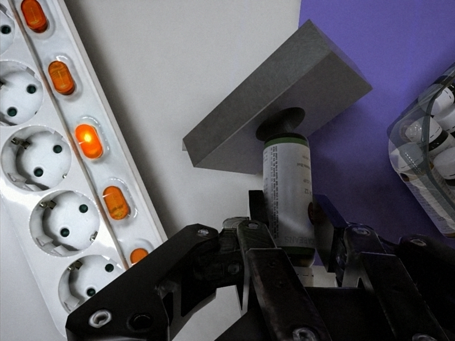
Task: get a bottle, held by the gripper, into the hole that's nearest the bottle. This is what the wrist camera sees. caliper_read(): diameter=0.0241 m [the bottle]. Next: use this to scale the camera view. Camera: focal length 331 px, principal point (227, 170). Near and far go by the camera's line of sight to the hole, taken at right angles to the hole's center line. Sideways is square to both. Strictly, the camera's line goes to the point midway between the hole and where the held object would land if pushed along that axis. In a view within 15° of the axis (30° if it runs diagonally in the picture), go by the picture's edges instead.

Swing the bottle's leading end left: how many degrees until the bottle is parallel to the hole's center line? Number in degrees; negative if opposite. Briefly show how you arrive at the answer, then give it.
Leading end at (285, 140)
50 mm back along its center line: (288, 234)
If it were straight, that would be at (331, 225)
The difference has a component of 42.4 px left
At about 2.12 px/mm, that's 42.4 / 2.12 = 20.0 mm
Its rear end leans asin(20.0 / 50) = 24° that way, so its leading end points right
Answer: 24
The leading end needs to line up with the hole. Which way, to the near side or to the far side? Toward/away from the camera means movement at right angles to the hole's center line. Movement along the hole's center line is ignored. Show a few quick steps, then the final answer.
Leading end at (285, 140), hole at (280, 125)
Gap along the axis ≈ 6.7 mm
Pushed straight in, it lands at (280, 130)
Its miss has a component of 4.6 px to the far side
Scale that way ≈ 0.82 px/mm
Offset = 4.6 / 0.82 = 5.6 mm
Answer: near side
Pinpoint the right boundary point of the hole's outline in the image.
(304, 111)
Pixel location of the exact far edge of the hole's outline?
(285, 135)
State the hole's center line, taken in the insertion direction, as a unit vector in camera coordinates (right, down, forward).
[-0.37, -0.84, 0.39]
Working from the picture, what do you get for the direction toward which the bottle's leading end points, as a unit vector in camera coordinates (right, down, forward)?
[0.03, -0.94, 0.34]
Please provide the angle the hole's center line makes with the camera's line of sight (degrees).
64°
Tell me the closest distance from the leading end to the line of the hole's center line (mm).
5.7 mm
